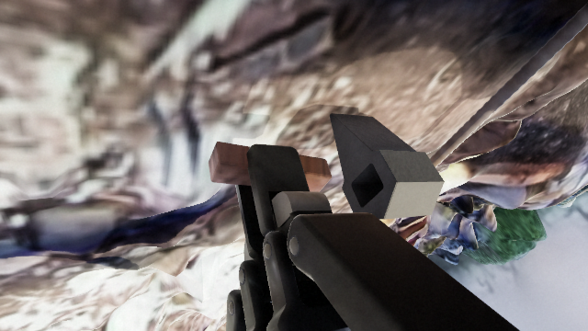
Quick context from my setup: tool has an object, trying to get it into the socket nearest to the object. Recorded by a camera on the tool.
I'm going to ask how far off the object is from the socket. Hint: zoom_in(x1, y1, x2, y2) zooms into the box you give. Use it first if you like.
zoom_in(170, 70, 420, 320)
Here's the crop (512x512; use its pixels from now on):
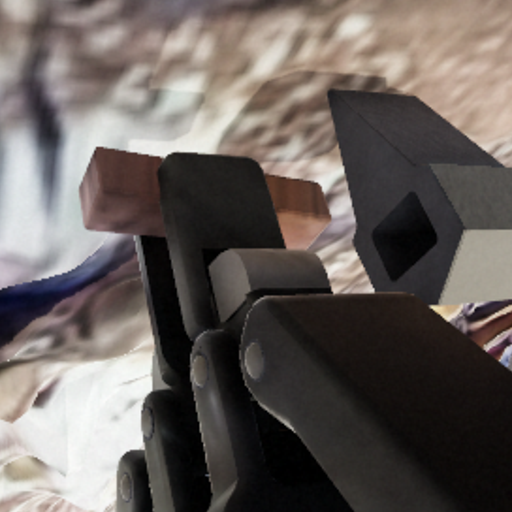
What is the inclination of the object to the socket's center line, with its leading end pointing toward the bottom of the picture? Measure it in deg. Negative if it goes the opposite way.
6
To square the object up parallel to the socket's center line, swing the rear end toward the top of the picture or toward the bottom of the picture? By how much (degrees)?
6 degrees down
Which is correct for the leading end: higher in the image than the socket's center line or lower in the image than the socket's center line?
Higher
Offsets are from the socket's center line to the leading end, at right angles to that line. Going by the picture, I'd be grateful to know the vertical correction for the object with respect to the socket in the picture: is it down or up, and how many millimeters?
Down, 4.3 mm
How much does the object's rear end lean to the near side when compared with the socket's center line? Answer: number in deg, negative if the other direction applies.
-4
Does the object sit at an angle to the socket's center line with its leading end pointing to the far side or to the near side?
Near side
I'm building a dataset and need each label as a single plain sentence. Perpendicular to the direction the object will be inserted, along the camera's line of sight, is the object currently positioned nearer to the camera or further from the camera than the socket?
It is positioned further from the camera.
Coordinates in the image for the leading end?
(314, 219)
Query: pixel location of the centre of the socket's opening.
(402, 237)
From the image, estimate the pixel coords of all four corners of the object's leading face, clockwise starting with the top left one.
(325, 182), (337, 220), (303, 254), (294, 218)
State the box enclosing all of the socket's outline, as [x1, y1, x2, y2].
[368, 188, 441, 284]
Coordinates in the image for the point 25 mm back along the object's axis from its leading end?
(214, 207)
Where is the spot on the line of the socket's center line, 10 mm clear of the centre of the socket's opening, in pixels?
(371, 237)
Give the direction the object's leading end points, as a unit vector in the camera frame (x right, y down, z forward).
[0.87, 0.11, 0.47]
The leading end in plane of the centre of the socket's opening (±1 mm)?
No
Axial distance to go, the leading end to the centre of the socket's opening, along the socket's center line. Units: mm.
22.8 mm
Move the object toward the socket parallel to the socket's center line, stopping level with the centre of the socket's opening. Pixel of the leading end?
(389, 219)
